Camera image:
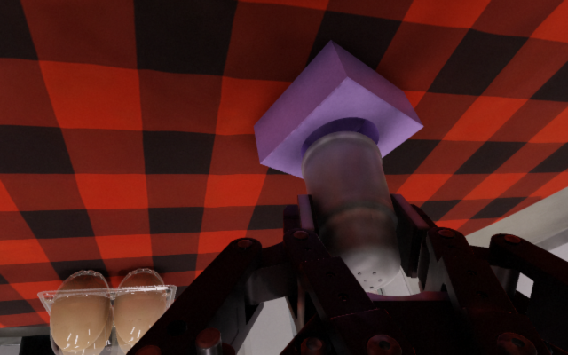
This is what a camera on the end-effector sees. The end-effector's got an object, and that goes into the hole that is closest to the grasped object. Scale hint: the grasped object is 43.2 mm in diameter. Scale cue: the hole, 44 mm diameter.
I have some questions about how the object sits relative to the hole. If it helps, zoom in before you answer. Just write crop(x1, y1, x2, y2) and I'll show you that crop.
crop(190, 50, 490, 350)
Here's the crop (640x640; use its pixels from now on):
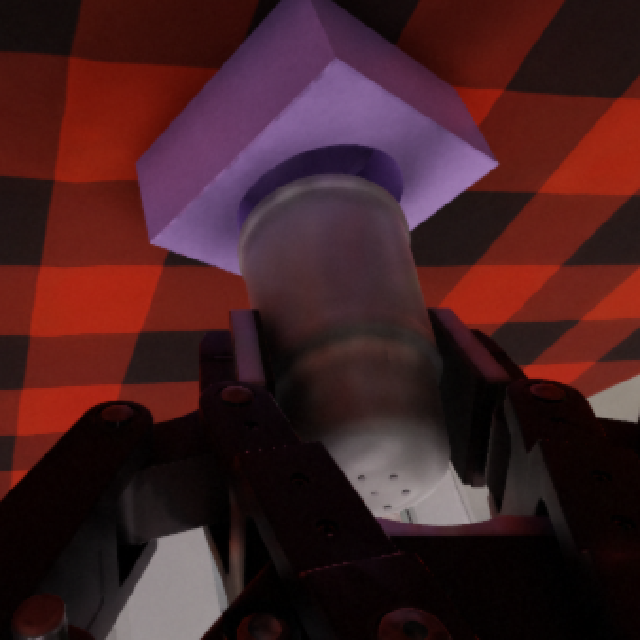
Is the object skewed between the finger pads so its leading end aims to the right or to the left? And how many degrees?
0°
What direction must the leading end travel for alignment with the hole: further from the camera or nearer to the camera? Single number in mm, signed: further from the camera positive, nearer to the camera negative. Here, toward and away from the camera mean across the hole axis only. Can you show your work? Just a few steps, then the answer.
Leading end at (321, 243), hole at (319, 207)
Gap along the axis ≈ 8.0 mm
Pushed straight in, it lands at (313, 219)
Its miss has a component of 9.1 px further from the camera
Scale that way ≈ 2.37 px/mm
Offset = 9.1 / 2.37 = 3.8 mm
Answer: -3.8
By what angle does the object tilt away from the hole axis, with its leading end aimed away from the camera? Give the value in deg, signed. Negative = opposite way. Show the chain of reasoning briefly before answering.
If it were straight, the object would be seen about 55° from end-on
It's seen about 39° from end-on
Its tail end leans 55 - 39 = 16° nearer to the camera, so its leading end points further from the camera
Answer: 16
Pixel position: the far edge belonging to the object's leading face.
(340, 302)
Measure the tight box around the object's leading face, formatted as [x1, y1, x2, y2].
[237, 171, 407, 305]
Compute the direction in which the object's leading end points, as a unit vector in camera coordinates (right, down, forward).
[-0.01, -0.64, 0.76]
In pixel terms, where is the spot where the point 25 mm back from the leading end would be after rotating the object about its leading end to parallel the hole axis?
(350, 325)
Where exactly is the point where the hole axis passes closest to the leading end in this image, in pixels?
(328, 231)
